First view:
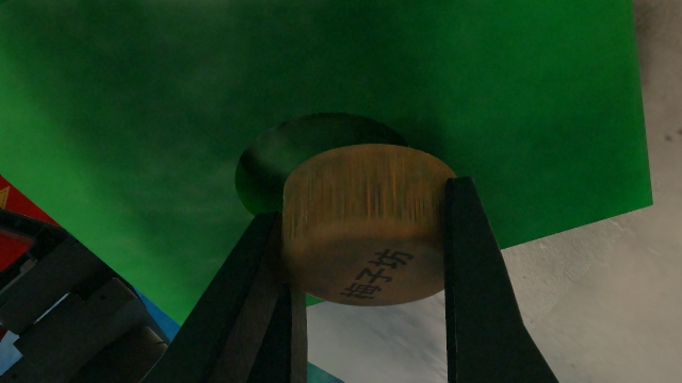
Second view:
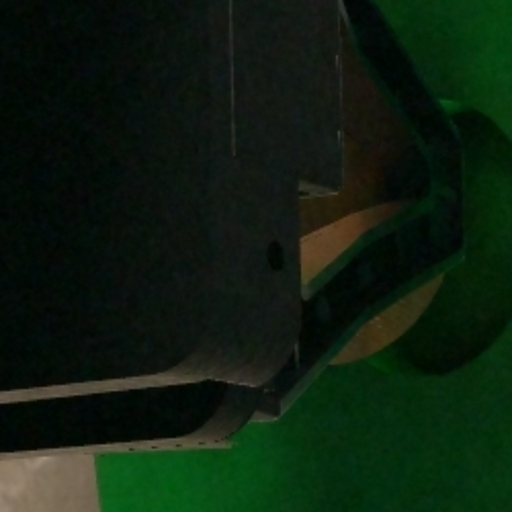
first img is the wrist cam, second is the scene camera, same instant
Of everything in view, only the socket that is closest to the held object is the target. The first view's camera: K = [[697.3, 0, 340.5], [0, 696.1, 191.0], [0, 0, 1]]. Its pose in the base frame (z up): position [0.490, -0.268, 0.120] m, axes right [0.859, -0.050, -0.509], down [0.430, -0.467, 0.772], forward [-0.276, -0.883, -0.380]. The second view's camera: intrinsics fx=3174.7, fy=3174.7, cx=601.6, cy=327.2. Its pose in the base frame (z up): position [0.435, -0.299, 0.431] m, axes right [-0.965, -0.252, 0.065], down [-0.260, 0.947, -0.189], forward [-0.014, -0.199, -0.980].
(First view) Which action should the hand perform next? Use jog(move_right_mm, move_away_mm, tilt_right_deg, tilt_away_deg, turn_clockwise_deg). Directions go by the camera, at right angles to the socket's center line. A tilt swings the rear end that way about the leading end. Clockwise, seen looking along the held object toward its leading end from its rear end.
jog(-7.5, 1.1, 6, -10, 0)
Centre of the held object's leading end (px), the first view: (371, 193)
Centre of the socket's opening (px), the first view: (326, 180)
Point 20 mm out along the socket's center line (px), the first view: (334, 272)
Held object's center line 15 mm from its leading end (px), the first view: (373, 273)
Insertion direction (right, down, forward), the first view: [-0.08, -0.74, 0.66]
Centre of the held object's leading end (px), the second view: (343, 238)
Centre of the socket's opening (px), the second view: (422, 238)
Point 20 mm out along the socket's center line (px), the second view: (312, 220)
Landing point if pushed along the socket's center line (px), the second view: (371, 242)
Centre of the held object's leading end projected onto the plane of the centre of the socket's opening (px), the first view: (368, 171)
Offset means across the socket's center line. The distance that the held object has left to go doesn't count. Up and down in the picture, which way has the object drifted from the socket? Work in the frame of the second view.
Down
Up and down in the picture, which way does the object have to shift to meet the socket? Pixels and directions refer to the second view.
Up
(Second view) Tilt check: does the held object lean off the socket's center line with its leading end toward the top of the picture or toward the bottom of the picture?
Down
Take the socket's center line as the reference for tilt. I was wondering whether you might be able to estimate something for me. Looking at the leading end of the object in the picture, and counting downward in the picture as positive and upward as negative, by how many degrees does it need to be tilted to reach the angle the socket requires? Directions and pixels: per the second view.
-10°
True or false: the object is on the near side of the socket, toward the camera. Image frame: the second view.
False
